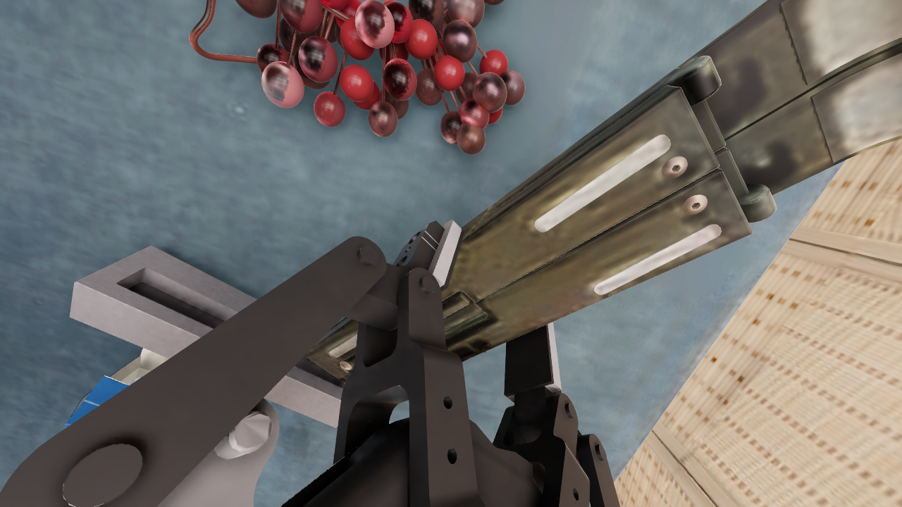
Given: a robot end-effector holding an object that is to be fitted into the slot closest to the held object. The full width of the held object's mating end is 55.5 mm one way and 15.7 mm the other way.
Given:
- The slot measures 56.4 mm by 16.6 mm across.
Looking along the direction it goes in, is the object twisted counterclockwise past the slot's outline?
No.
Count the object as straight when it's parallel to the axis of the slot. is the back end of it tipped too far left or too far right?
right
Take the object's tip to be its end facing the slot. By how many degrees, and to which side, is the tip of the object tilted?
11.2° to the left
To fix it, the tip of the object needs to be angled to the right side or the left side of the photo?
It needs to be angled to the right side.
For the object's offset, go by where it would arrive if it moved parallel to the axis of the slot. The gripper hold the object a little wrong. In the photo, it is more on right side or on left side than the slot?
Right side
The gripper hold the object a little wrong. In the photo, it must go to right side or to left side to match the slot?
Left side
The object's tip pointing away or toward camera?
away
